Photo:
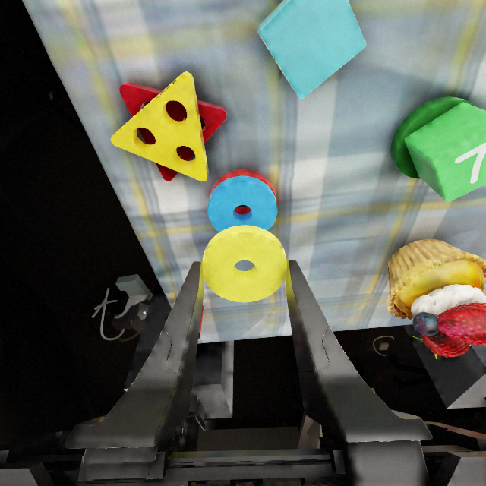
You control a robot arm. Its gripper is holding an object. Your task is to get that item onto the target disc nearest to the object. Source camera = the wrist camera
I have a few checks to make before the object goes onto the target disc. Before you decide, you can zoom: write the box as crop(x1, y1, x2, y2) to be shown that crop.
crop(130, 140, 330, 340)
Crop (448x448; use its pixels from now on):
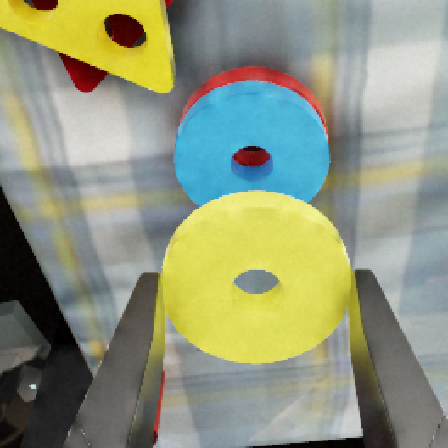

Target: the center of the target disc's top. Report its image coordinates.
(251, 164)

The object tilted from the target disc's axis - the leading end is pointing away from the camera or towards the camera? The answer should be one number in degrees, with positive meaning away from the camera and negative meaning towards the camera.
11

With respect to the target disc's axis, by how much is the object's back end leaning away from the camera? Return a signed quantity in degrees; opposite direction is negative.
-11

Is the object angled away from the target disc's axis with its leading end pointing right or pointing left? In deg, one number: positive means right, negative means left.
0

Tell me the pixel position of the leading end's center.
(256, 272)

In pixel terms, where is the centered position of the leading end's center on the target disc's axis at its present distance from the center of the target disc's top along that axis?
(253, 256)

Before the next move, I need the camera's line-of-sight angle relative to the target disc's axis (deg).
34

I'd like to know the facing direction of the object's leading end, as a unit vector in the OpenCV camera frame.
[-0.01, -0.50, 0.87]

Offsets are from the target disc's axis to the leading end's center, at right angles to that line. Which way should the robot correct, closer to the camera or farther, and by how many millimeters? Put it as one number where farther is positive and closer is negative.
-5.2 mm

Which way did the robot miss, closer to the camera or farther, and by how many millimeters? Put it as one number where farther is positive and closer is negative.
+5.2 mm

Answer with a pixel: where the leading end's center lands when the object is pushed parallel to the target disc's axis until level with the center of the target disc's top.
(254, 179)
